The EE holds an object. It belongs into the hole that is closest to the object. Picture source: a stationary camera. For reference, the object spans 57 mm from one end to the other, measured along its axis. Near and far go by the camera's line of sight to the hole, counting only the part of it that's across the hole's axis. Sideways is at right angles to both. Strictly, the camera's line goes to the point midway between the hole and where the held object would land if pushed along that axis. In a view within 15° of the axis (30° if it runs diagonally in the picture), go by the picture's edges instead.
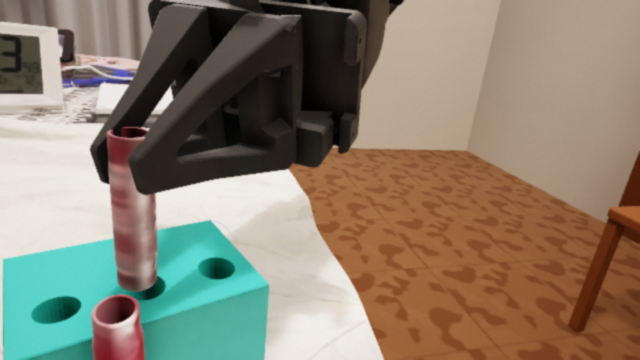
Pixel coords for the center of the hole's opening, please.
(144, 286)
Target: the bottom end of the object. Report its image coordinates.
(137, 280)
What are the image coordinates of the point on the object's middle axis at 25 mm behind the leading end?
(134, 220)
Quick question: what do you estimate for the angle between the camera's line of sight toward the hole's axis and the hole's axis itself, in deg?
56
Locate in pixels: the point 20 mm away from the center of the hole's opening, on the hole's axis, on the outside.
(142, 240)
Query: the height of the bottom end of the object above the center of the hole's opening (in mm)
3.9
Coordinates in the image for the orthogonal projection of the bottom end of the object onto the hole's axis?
(144, 277)
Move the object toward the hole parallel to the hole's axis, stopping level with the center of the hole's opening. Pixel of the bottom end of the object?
(138, 289)
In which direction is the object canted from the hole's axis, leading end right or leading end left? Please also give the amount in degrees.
1 degree left
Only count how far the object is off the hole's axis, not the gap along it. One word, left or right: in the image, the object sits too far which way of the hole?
left
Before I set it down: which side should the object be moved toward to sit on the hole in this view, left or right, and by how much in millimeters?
Right, 2.4 millimeters
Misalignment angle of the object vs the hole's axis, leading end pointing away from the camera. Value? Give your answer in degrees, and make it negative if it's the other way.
1
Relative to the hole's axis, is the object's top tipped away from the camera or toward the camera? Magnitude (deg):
1 degree toward
